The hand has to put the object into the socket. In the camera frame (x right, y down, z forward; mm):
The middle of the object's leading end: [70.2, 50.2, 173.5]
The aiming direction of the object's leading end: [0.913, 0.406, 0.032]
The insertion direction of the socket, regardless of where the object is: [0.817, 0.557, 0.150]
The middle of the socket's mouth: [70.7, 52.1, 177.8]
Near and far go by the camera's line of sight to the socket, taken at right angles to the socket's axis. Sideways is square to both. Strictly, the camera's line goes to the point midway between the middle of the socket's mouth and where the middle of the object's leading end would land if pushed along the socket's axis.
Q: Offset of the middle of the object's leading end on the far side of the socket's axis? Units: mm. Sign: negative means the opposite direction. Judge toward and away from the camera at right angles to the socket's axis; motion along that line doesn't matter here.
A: -4.0
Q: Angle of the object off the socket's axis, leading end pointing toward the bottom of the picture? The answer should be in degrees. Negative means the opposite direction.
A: -10
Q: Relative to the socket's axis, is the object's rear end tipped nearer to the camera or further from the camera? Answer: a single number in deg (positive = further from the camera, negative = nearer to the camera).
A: 7
